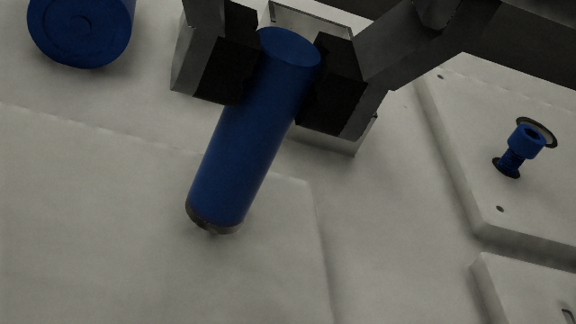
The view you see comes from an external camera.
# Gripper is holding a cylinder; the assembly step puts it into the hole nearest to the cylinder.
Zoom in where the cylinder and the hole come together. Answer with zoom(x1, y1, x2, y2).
zoom(80, 0, 390, 310)
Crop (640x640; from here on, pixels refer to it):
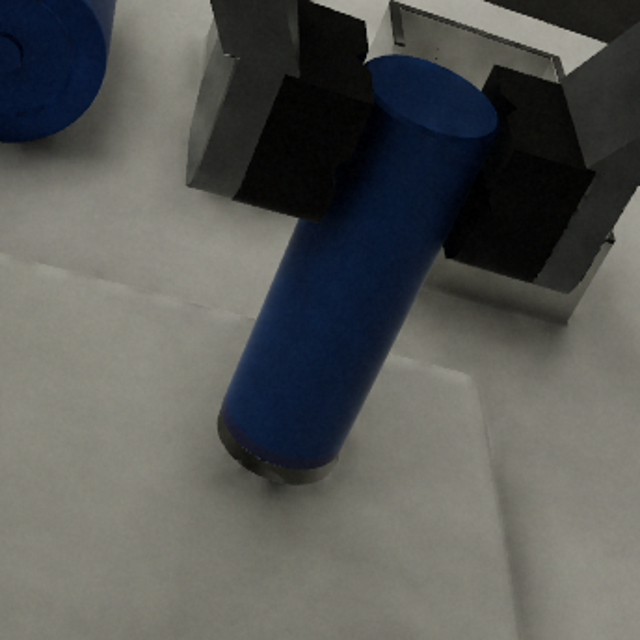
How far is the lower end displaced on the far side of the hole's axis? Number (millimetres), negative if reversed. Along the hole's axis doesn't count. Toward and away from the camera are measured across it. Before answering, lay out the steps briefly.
Lower end at [281, 425], hole at [279, 436]
Gap along the axis ≈ 8.2 mm
Pushed straight in, it lands at [261, 469]
Its miss has a component of 37.5 px to the near side
Scale that way ≈ 5.13 px/mm
Offset = 37.5 / 5.13 = 7.3 mm
Final answer: -7.3
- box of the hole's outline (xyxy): [218, 391, 338, 483]
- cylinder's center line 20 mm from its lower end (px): [337, 307]
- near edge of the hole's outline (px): [260, 475]
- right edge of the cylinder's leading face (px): [340, 451]
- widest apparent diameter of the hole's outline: 126 px
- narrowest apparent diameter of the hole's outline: 83 px
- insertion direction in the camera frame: [-0.38, 0.73, 0.57]
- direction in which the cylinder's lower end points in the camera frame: [-0.38, 0.73, 0.57]
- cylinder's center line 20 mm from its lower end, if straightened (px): [336, 307]
